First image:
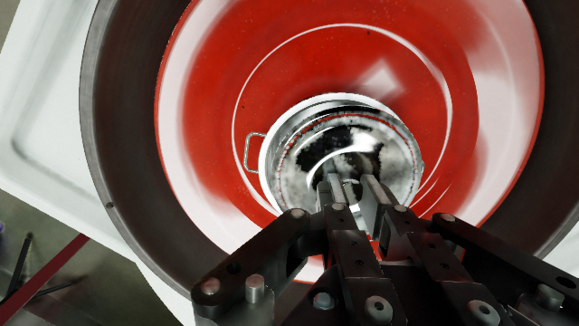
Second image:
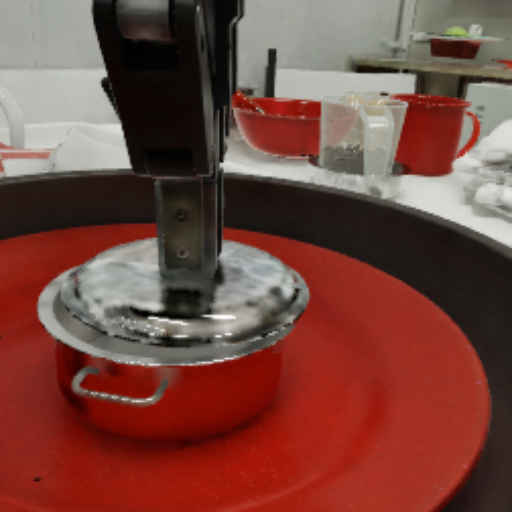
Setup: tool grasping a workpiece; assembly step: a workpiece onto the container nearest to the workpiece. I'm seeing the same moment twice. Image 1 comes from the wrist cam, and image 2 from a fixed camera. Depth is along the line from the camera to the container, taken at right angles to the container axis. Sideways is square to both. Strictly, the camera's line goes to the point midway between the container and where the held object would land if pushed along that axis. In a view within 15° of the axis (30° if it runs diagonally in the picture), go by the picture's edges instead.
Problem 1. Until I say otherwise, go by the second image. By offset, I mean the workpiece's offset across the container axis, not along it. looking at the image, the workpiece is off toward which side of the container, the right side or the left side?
the right side

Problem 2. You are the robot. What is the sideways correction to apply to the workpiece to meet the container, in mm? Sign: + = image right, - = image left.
-6 mm

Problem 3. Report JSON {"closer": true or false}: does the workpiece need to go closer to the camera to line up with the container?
{"closer": true}

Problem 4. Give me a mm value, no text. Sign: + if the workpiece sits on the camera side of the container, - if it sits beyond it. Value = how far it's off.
-6
